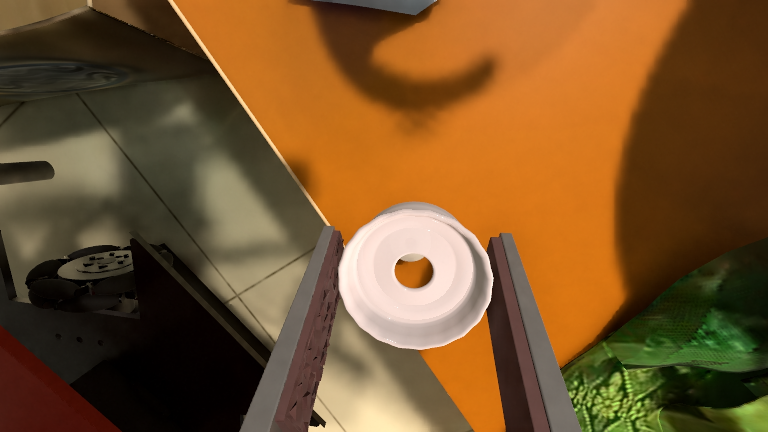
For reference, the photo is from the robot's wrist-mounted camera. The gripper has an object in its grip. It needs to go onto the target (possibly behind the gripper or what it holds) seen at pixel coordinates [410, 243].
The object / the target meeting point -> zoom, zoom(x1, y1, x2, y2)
zoom(350, 190, 540, 380)
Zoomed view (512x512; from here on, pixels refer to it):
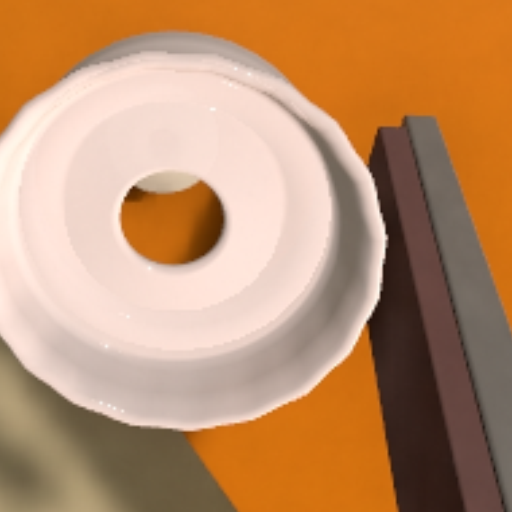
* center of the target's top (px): [162, 143]
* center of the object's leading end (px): [172, 175]
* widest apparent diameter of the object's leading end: 299 px
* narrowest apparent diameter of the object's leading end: 275 px
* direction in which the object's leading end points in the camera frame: [0.11, -0.27, 0.96]
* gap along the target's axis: 7.8 mm
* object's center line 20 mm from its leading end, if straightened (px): [173, 240]
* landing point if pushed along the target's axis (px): [172, 155]
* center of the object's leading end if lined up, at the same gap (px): [161, 162]

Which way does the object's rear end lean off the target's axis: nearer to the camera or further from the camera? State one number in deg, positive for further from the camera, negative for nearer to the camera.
0.7

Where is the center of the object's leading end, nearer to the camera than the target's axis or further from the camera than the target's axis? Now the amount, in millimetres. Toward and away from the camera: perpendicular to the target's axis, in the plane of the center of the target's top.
further, 1.9 mm

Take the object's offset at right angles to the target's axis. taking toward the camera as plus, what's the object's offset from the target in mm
-1.9 mm
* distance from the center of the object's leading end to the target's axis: 2.5 mm
